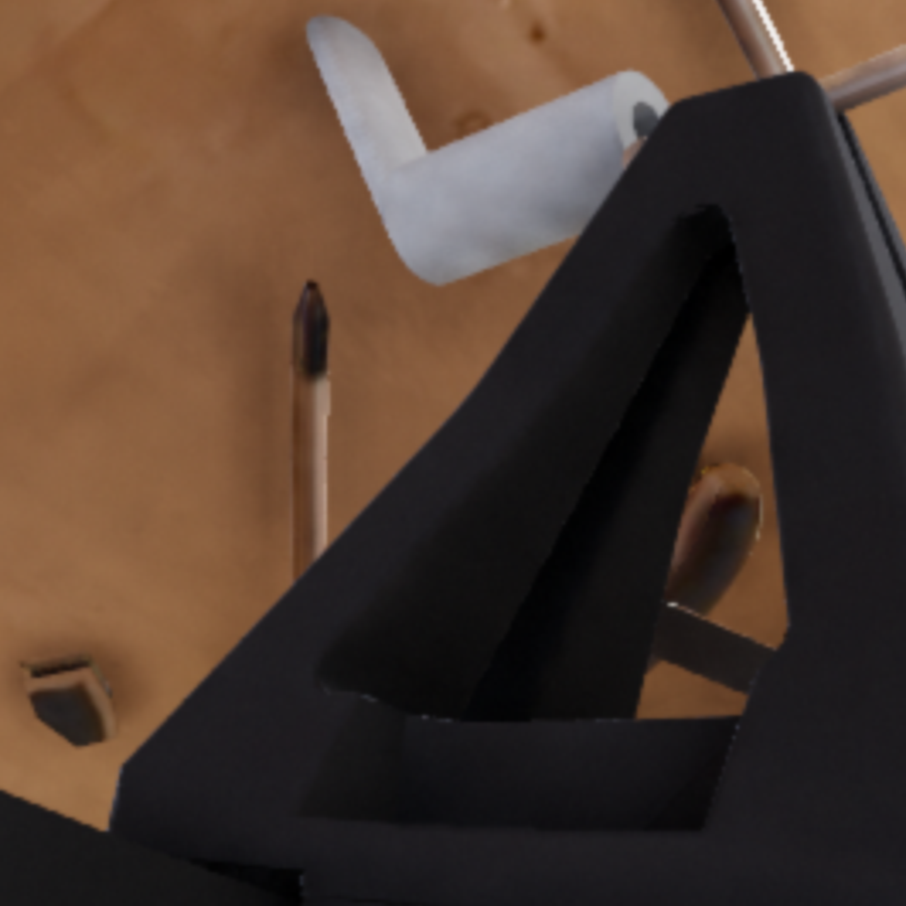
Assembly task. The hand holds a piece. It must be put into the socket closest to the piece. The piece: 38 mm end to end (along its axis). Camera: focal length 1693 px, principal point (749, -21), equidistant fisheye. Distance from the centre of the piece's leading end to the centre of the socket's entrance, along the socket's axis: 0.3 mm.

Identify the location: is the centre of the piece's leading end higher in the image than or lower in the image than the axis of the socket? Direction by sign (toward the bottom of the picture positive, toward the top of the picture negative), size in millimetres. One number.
3.0
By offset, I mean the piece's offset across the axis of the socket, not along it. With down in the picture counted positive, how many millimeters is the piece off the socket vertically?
3.0 mm
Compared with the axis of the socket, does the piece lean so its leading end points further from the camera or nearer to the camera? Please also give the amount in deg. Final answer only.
3.5° nearer
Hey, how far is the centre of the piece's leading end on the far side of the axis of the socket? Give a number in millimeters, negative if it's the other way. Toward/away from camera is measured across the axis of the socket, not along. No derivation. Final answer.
-7.7
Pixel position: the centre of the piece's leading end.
(631, 176)
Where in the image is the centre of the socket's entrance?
(651, 133)
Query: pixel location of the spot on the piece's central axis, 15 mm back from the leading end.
(777, 116)
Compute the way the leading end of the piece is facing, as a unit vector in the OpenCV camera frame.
[-0.87, 0.39, 0.30]
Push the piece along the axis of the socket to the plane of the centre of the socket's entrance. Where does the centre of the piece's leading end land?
(628, 177)
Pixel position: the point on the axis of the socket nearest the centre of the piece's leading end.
(653, 132)
